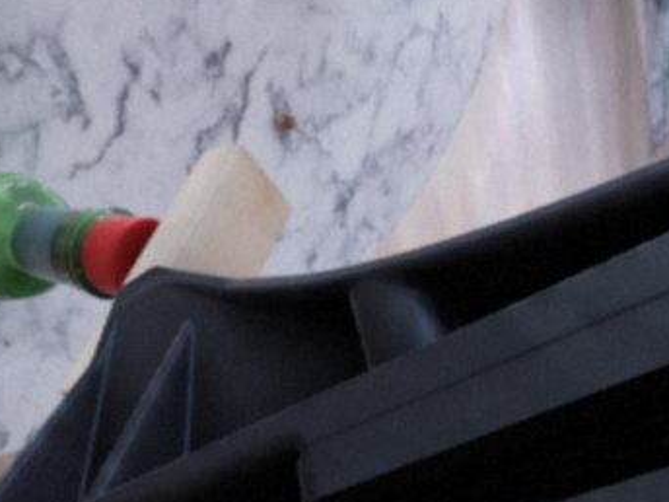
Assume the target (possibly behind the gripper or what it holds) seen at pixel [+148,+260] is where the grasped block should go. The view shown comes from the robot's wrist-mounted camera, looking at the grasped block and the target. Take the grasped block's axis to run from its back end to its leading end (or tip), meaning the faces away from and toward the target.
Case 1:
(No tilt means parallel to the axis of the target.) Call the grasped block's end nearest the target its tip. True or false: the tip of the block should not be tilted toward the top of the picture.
False

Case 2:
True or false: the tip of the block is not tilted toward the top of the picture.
True
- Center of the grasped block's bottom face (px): (168, 290)
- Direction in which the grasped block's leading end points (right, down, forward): [-0.65, 0.02, 0.76]
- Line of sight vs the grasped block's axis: 39 degrees
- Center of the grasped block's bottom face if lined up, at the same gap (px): (174, 264)
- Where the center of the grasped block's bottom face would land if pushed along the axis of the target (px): (142, 284)
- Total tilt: 9 degrees
